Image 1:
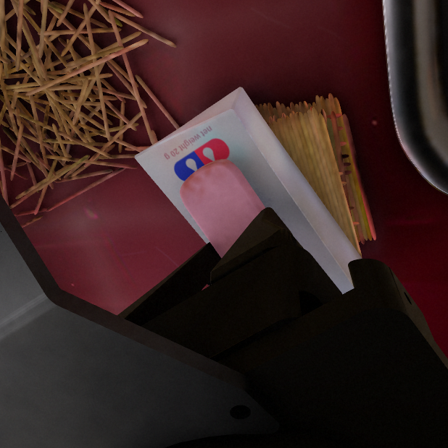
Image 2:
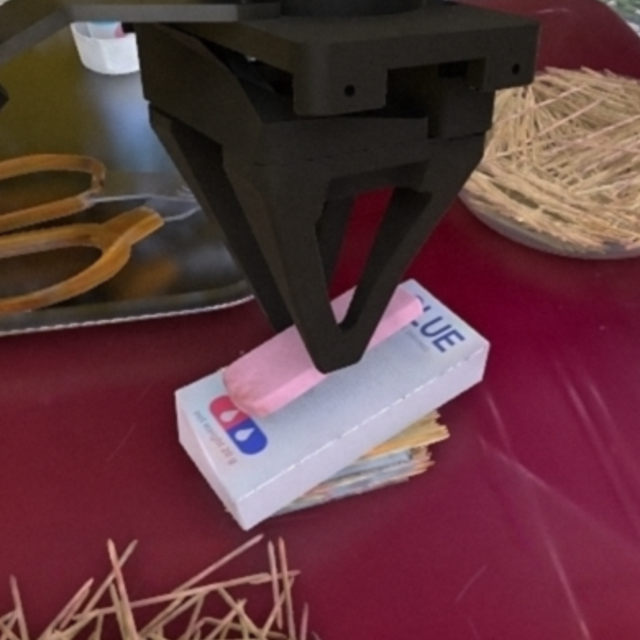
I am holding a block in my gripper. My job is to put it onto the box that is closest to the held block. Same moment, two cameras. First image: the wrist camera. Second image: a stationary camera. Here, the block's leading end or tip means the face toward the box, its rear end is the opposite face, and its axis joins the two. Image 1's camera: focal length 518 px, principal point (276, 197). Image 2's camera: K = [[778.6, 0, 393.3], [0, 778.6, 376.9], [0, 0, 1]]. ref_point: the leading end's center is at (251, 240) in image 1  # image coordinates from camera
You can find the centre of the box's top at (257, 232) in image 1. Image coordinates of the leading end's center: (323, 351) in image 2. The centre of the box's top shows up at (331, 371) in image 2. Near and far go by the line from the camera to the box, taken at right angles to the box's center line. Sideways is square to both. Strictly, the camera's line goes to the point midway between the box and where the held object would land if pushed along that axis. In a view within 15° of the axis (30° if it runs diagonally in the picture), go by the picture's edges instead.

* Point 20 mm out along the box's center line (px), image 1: (242, 260)
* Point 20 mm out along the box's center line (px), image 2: (329, 329)
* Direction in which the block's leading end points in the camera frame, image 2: [0.20, 0.71, 0.68]
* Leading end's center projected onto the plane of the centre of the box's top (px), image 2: (324, 370)
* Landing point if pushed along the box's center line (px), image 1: (258, 227)
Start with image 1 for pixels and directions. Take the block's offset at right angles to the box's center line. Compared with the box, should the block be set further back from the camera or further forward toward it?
Further back
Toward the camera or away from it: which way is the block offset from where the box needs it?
Toward
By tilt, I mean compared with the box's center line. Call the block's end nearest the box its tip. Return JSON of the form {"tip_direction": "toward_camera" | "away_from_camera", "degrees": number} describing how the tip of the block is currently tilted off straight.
{"tip_direction": "away_from_camera", "degrees": 15}
